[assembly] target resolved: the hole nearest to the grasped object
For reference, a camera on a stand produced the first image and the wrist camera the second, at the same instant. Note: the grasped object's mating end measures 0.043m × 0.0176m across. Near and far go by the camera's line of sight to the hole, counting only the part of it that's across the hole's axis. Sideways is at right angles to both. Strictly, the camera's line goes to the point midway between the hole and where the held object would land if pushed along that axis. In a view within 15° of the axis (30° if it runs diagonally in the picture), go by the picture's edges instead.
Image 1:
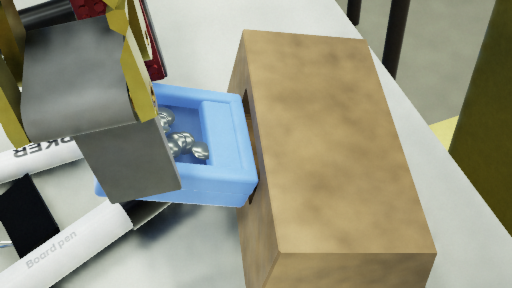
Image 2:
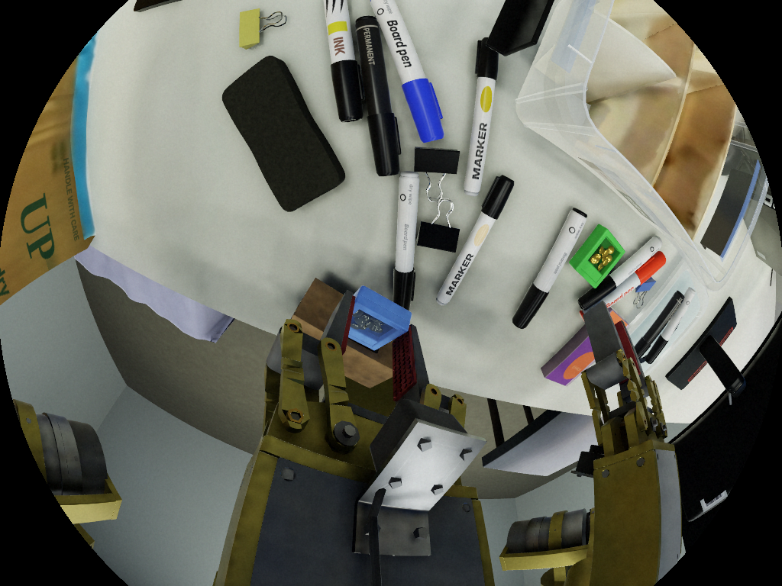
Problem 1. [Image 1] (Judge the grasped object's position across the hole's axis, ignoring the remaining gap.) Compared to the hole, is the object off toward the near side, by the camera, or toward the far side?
Toward the near side, 3.7 mm.
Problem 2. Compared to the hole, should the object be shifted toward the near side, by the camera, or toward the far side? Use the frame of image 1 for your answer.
Toward the far side, 3.7 mm.
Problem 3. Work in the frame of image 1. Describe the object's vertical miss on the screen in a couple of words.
Too far down
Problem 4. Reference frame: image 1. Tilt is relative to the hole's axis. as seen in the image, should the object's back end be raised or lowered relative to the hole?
it should be lowered.
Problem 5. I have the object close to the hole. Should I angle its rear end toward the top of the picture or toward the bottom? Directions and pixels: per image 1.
Bottom
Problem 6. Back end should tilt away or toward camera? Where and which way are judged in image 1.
away
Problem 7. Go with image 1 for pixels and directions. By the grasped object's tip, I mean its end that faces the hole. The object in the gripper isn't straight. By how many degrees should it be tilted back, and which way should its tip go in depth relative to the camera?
7°, tip toward the camera
